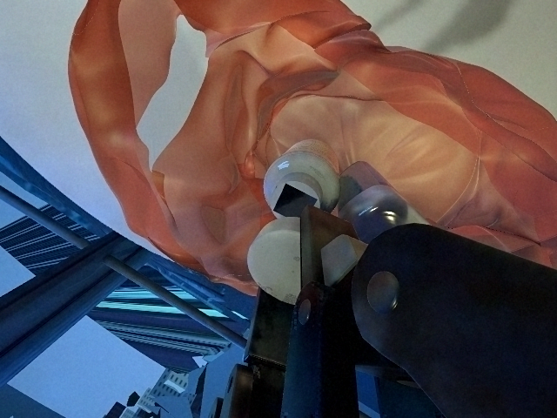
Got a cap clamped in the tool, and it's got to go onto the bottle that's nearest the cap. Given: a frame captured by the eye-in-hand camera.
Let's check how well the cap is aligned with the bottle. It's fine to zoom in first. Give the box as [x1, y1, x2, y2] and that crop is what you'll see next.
[210, 150, 360, 300]
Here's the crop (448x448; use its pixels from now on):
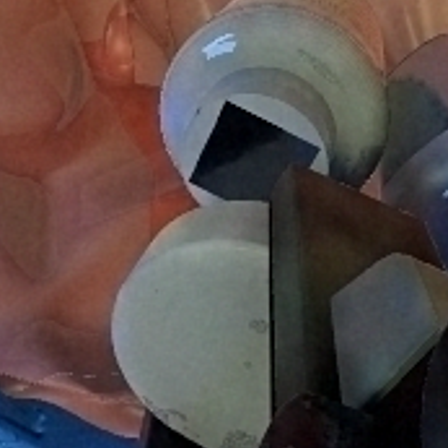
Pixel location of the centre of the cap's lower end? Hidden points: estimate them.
(256, 313)
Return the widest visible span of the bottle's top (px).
152 px
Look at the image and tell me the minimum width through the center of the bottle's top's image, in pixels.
133 px
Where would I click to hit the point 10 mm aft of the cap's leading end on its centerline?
(242, 359)
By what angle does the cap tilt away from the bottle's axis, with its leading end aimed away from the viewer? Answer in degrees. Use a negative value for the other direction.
1.5
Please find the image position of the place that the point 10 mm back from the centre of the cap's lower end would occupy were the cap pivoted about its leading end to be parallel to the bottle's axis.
(244, 361)
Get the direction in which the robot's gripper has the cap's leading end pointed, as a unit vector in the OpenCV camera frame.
[0.28, -0.42, 0.86]
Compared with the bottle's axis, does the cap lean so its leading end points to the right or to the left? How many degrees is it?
Right, 1.8°
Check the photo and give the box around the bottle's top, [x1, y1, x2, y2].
[180, 94, 327, 229]
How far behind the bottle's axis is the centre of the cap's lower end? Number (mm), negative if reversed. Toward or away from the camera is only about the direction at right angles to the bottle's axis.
5.6
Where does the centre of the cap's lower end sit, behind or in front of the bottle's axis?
Behind
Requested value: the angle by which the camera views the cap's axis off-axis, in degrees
40.6°
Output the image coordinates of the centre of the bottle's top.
(251, 165)
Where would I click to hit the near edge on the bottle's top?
(272, 96)
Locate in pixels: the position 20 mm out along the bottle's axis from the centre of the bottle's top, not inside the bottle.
(230, 215)
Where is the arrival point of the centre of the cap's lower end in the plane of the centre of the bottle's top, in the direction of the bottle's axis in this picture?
(285, 202)
